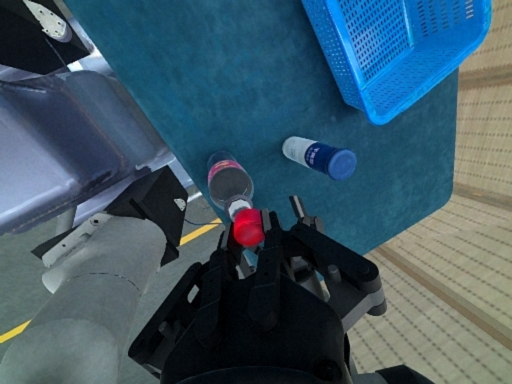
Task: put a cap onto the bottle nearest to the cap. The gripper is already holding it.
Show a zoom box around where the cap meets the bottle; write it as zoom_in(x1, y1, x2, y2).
zoom_in(200, 170, 300, 270)
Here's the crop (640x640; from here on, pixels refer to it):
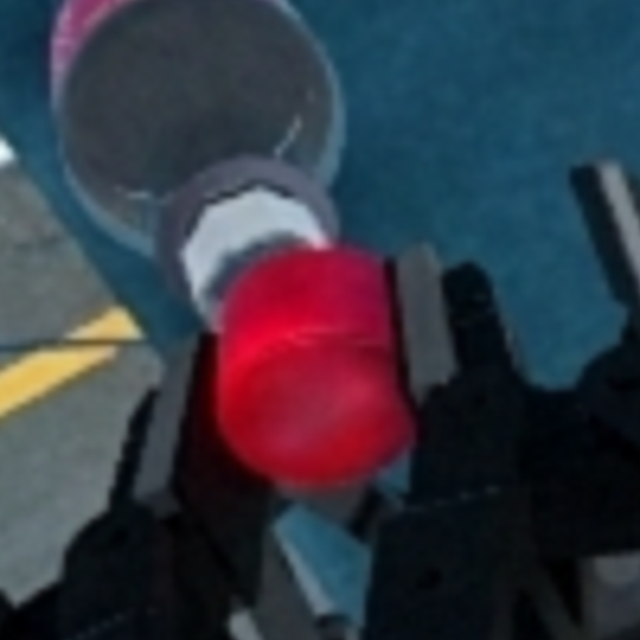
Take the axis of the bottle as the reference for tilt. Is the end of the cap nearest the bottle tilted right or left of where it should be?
right
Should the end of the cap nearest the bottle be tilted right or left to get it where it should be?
left
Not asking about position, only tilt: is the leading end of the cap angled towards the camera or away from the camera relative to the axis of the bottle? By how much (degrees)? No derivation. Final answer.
Towards, 4.7 degrees
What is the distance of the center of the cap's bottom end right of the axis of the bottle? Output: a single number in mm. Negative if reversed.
5.1
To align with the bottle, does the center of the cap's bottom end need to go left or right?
Left
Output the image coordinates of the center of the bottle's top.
(270, 297)
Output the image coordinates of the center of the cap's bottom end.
(318, 326)
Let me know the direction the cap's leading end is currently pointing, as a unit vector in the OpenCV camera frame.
[-0.07, -0.51, 0.86]
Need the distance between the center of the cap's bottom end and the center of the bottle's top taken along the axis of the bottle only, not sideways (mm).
13.8 mm
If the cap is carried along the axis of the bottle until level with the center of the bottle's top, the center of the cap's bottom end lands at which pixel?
(299, 282)
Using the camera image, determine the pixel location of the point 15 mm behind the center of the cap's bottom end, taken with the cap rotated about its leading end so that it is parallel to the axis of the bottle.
(342, 380)
